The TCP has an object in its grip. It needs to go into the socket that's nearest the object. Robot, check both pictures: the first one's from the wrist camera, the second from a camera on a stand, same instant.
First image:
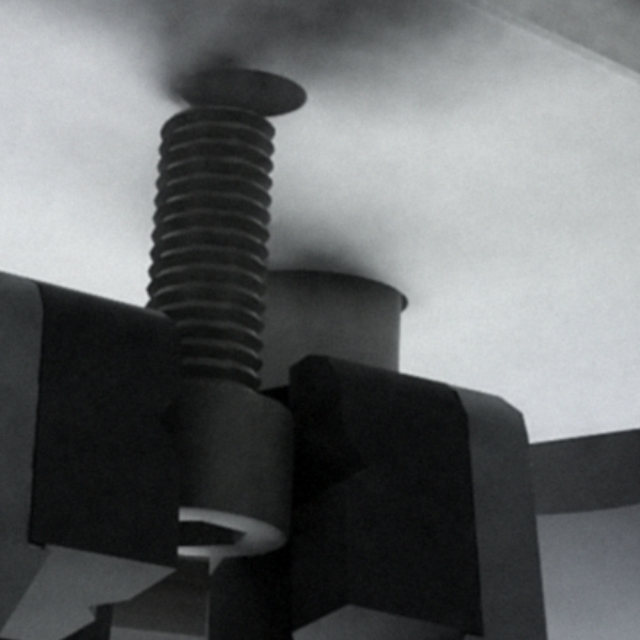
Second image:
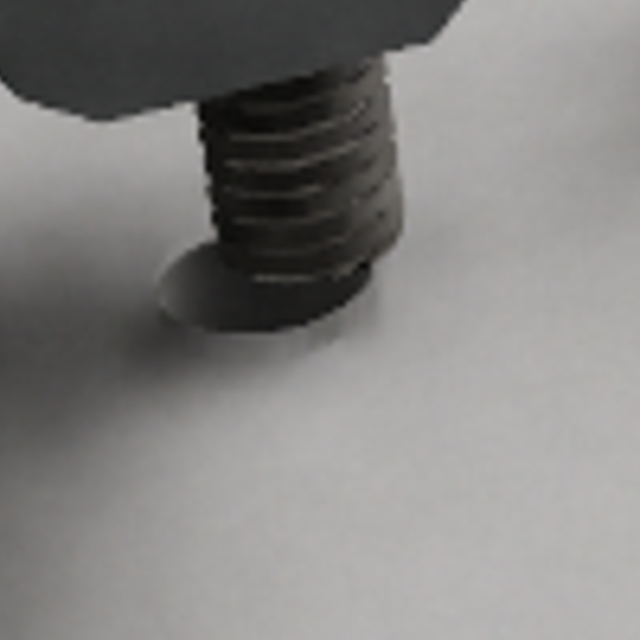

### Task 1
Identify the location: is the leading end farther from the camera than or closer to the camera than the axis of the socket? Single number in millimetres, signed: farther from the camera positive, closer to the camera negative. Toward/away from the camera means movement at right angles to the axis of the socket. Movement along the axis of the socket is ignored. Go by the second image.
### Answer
-1
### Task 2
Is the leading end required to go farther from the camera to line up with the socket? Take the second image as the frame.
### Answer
Yes
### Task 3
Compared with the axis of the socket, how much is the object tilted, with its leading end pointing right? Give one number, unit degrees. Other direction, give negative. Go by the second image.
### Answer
3
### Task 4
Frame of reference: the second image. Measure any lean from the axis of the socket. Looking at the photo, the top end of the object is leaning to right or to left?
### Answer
left
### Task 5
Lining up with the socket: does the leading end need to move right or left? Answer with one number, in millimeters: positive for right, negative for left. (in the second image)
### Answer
-2
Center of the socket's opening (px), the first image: [242, 95]
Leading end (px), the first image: [218, 127]
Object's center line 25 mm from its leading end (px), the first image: [192, 479]
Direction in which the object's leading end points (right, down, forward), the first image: [0.09, -0.86, 0.50]
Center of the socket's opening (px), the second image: [264, 276]
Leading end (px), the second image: [312, 239]
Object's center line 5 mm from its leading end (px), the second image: [297, 133]
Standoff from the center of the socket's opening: 2 mm
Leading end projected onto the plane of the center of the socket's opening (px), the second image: [314, 280]
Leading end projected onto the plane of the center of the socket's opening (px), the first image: [220, 101]
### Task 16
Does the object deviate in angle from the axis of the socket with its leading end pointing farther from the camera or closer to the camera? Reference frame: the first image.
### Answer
Farther
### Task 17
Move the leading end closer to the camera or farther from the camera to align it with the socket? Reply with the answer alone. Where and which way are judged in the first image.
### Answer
Closer
